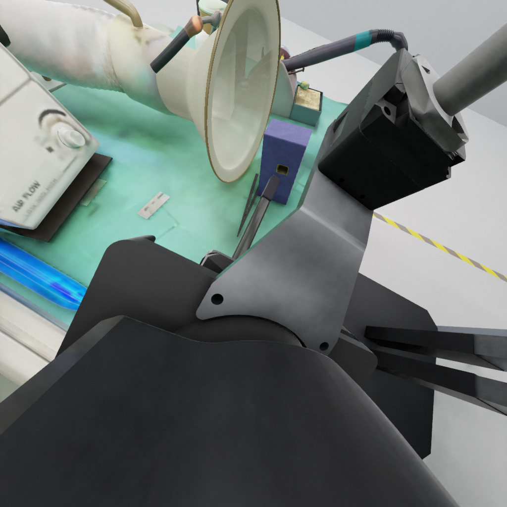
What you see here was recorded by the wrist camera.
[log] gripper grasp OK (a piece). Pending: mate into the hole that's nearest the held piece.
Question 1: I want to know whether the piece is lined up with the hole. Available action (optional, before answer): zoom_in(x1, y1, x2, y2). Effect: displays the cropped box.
zoom_in(230, 140, 330, 240)
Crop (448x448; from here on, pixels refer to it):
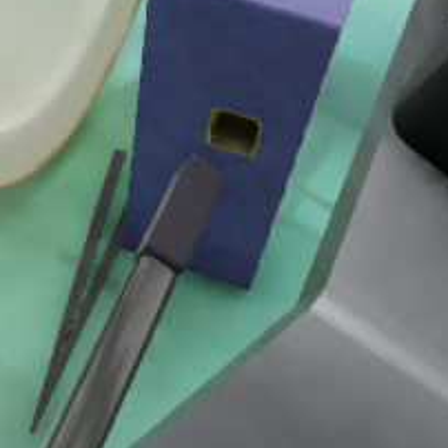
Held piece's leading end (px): (202, 173)
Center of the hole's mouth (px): (233, 132)
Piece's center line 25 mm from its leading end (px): (173, 234)
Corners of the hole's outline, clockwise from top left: (214, 108), (260, 122), (251, 155), (207, 142)
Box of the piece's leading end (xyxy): [177, 149, 228, 195]
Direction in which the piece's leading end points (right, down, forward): [0.37, -0.85, 0.38]
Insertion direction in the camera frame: [0.35, -0.86, 0.37]
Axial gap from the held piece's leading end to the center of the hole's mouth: 24.3 mm
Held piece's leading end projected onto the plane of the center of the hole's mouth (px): (227, 117)
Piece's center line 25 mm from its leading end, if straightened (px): (174, 236)
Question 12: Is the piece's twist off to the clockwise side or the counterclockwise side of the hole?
clockwise
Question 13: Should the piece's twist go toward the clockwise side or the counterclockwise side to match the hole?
counterclockwise
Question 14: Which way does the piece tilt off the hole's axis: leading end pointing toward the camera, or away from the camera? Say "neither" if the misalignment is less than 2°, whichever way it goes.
neither
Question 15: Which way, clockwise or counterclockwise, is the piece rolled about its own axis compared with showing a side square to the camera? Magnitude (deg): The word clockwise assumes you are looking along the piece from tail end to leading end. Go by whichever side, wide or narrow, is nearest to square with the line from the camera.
13° clockwise
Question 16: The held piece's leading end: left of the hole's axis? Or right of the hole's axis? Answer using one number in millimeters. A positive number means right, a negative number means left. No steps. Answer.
-3.5
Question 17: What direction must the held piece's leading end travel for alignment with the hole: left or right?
Right
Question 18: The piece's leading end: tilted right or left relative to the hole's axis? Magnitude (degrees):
1° right
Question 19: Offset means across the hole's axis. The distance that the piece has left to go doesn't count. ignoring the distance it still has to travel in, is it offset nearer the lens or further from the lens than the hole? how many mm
nearer the lens, 3.8 mm
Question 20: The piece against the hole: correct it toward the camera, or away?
away
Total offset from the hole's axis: 5.2 mm
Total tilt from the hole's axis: 1°
